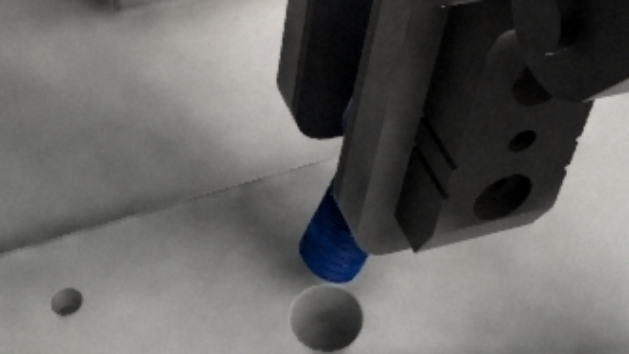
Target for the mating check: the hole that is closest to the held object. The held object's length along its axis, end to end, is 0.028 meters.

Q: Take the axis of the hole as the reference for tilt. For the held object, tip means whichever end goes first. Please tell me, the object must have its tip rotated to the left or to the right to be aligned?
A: To the right.
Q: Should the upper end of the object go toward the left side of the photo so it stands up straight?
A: Yes
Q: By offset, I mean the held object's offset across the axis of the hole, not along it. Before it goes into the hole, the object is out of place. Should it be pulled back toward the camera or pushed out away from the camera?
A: Pulled back
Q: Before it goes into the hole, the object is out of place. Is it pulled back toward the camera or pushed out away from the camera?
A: Pushed out
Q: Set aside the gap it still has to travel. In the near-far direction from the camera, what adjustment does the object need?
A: Move it nearer the camera.
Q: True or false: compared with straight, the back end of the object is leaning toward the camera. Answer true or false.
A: false
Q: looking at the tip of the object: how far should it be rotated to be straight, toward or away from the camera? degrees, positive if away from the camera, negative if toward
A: +12.3°
